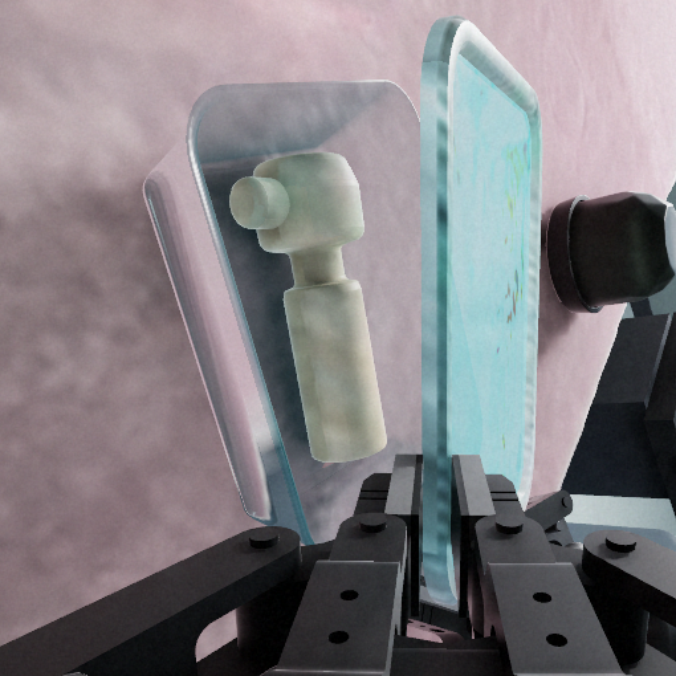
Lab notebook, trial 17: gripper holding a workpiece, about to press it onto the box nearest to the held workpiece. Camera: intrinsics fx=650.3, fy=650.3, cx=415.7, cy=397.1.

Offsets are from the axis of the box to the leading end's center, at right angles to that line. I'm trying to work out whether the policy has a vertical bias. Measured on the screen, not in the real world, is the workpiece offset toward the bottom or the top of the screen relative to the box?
Bottom
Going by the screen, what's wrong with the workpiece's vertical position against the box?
It's low
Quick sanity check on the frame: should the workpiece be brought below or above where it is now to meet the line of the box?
Above
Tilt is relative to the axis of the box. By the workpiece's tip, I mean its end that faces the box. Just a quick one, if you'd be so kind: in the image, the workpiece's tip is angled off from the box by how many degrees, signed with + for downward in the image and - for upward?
-8°
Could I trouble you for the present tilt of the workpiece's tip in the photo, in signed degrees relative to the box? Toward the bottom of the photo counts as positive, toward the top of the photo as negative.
-8°
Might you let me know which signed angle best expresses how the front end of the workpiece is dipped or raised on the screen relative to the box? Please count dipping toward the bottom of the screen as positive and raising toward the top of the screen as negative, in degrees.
-8°
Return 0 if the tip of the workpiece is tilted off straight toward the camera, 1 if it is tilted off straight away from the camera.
0
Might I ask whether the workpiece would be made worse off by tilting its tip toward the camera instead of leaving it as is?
Yes
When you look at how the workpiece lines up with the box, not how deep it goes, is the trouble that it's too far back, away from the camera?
Yes
